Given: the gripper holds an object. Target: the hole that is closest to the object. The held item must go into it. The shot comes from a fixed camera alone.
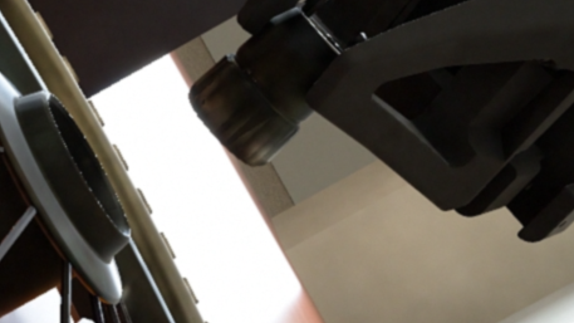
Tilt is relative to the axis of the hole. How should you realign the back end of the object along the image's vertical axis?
Tilt it down

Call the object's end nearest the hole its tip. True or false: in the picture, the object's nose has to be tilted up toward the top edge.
True

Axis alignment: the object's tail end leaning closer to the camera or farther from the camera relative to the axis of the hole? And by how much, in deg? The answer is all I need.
Closer, 8°

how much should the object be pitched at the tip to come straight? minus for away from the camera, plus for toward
+8°

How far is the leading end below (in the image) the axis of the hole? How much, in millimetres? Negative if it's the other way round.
+8
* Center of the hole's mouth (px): (88, 165)
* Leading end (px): (221, 132)
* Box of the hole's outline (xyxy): [48, 97, 127, 233]
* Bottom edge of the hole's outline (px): (127, 233)
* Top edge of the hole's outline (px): (50, 96)
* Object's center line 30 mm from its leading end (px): (321, 38)
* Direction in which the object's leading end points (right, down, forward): [-0.72, 0.66, 0.21]
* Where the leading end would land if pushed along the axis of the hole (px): (106, 195)
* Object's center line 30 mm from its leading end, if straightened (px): (341, 65)
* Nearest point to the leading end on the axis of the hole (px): (203, 100)
